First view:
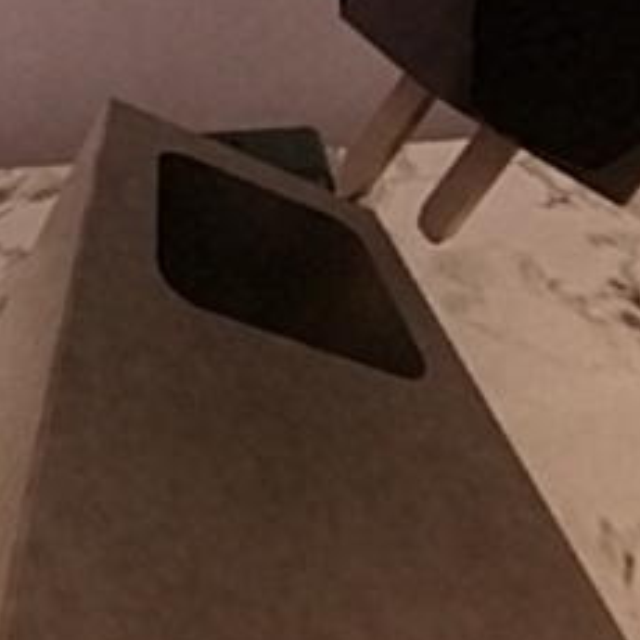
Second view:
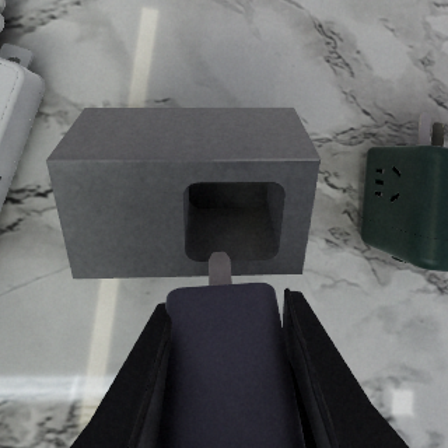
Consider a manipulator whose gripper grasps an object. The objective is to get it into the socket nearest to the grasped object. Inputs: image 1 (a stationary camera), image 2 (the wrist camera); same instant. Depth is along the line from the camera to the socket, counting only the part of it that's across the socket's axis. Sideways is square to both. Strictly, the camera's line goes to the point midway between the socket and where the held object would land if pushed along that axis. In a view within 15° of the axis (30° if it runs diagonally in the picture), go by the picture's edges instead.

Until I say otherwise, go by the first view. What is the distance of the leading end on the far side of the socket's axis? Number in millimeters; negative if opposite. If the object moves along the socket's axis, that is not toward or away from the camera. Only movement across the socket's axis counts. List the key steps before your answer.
The first view: leading end at (385, 215), socket at (280, 251)
The second view: leading end at (219, 267), socket at (233, 224)
Let g be the gap along the axis, d the offset away from the first view's camera, and s the offset to the right in the first view
s ≈ 8.0 mm
In the first view it looks 9.9 mm out along the axis: 0.9 g + 0.43 d - 0.02 s = 9.9
In the second view it looks -5.4 mm across the axis (right is positive): 0.81 d - 0.59 s = -5.4
Solving: g = 11.6 mm, d = -0.8 mm
=> -0.8
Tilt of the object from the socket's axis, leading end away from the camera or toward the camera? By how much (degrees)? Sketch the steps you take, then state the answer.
If it were straight, the object would be seen about 72° from end-on
It's seen about 75° from end-on
Its rear end leans 75 - 72 = 3° away from the camera, so its leading end points toward the camera
=> 3° toward
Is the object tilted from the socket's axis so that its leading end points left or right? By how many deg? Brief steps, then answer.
Leading end at (385, 215)
10 mm back along its center line: (435, 146)
If it were straight, that would be at (431, 144)
The difference has a component of 4.6 px right
At about 9.24 px/mm, that's 4.6 / 9.24 = 0.5 mm
Its rear end leans asin(0.5 / 10) = 3° that way, so its leading end points left
=> 3° left
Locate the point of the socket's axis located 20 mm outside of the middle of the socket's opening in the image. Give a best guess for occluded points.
(364, 116)
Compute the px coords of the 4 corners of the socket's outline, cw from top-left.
(157, 142), (355, 225), (440, 391), (156, 293)
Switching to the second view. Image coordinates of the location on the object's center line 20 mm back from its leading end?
(223, 333)
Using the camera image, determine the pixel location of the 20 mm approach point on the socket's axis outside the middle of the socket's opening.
(238, 274)
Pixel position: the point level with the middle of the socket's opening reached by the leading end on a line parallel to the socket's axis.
(218, 239)
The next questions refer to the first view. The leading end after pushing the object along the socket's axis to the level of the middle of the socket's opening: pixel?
(334, 292)
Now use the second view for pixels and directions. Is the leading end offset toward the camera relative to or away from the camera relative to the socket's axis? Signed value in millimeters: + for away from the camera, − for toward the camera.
6.2
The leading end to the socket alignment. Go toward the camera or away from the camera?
toward
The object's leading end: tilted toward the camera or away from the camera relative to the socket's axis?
toward
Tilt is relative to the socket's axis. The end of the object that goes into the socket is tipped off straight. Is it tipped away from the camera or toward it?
toward
